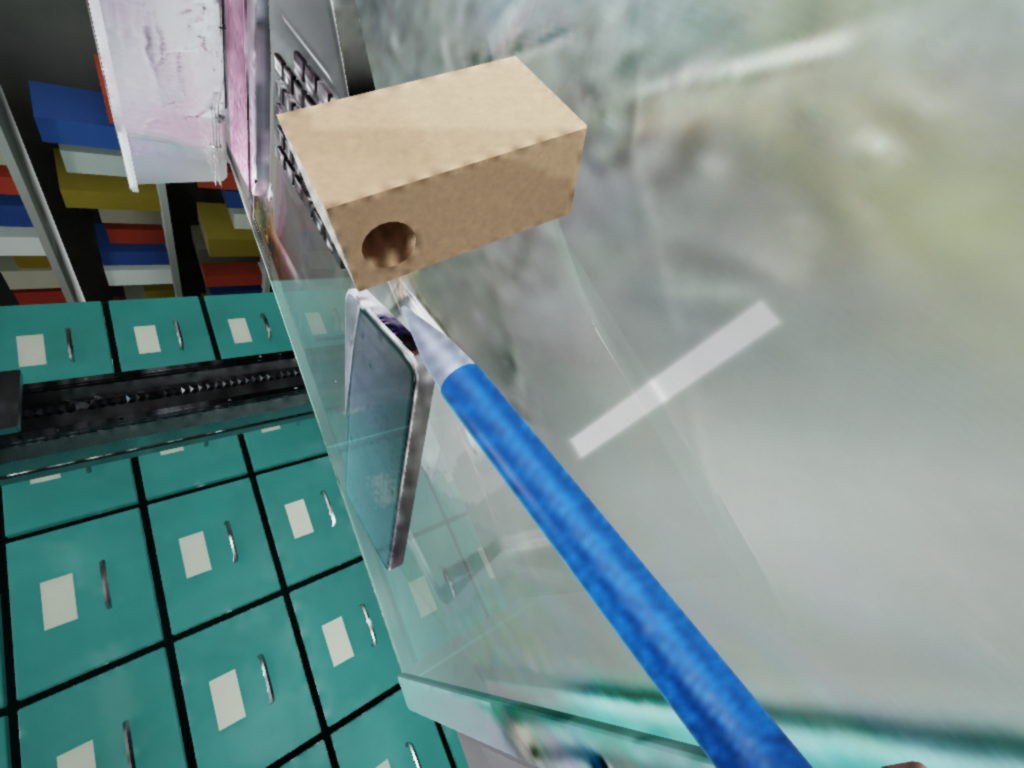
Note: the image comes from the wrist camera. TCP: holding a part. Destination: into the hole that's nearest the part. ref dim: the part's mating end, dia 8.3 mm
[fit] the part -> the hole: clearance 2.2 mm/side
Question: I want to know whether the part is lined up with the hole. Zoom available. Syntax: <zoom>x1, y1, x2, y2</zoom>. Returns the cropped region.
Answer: <zoom>270, 150, 550, 430</zoom>
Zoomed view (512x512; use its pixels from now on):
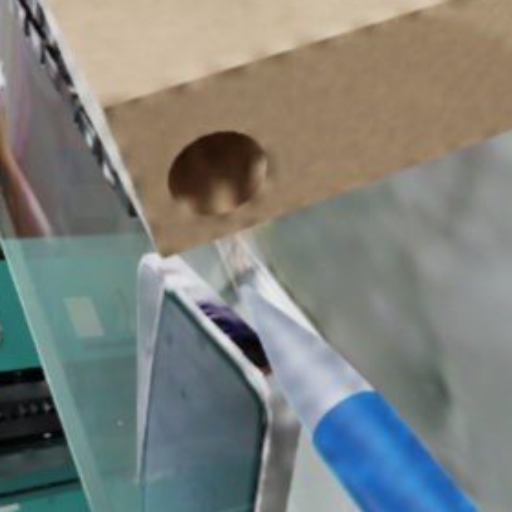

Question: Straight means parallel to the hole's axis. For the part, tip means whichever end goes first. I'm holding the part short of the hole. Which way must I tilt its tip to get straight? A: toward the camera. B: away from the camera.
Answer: A

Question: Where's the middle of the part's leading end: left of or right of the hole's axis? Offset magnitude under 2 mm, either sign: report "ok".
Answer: Left

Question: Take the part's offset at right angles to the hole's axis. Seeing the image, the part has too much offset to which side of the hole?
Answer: The left

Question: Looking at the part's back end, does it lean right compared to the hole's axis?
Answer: Yes

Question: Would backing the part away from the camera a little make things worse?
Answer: No

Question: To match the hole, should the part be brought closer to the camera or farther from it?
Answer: Farther

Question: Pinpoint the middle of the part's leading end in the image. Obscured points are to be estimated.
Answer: (243, 288)

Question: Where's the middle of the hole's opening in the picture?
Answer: (218, 175)

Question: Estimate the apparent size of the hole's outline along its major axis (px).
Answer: 103 px

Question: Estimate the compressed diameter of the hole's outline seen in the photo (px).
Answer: 79 px

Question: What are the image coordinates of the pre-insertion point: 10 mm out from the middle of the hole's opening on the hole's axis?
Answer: (250, 228)

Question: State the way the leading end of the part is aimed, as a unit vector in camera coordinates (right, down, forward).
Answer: [-0.58, -0.67, 0.46]

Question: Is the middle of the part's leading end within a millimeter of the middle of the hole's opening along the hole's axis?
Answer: No

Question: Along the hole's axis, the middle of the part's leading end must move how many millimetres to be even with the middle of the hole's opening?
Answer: 21.5 mm

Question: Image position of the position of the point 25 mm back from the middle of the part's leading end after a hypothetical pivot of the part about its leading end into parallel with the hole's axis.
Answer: (345, 471)

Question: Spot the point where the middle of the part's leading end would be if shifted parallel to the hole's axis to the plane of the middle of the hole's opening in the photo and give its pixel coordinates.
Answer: (173, 161)
